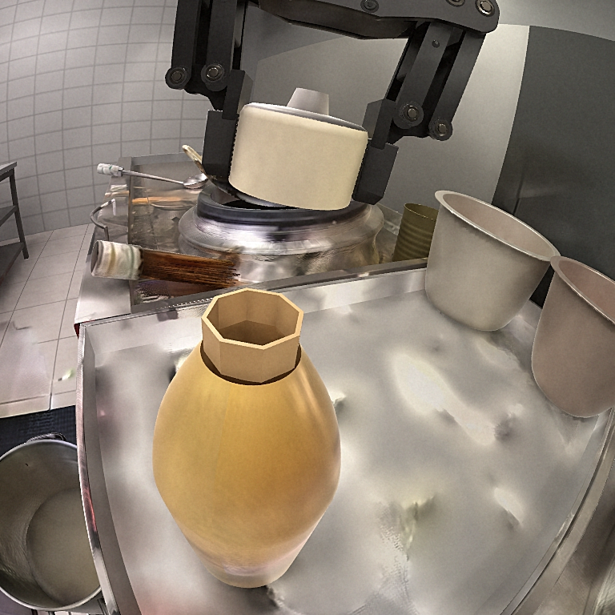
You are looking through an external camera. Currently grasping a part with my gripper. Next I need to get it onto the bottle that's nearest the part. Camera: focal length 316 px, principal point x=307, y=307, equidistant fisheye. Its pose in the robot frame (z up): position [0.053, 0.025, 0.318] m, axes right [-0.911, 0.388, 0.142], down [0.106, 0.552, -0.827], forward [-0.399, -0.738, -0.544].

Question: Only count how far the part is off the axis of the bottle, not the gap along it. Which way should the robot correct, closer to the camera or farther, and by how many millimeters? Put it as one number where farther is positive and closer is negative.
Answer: -17.3 mm

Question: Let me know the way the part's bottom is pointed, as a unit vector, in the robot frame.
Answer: [0.06, -0.10, -0.99]

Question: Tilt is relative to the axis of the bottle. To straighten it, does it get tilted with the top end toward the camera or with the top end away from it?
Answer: Top away

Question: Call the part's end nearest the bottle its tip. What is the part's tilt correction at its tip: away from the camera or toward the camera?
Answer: The tip needs 4.2° toward the camera.

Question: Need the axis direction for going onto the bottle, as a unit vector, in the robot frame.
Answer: [0.00, 0.00, -1.00]

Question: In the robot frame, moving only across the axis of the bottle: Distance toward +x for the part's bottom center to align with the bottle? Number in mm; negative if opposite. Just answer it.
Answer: +12.3

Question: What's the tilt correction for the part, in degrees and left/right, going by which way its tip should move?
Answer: 4.8° right

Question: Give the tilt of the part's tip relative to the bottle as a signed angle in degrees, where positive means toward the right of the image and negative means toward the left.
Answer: -4.8°

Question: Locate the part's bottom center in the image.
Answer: x=289, y=190

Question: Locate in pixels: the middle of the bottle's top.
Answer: x=253, y=314

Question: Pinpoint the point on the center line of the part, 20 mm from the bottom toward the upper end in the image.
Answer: x=304, y=126

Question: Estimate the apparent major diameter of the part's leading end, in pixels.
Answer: 122

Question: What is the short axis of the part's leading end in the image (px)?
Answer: 35

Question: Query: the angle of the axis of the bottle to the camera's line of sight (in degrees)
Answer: 54.6

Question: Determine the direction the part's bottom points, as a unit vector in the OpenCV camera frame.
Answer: [-0.23, 0.77, 0.59]

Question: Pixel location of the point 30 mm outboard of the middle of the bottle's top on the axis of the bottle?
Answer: x=260, y=218

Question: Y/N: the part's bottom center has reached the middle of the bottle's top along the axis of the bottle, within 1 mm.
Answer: no

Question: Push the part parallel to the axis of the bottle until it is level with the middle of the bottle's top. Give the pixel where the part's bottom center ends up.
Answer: x=277, y=287

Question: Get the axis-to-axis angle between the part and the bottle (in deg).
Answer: 6.4
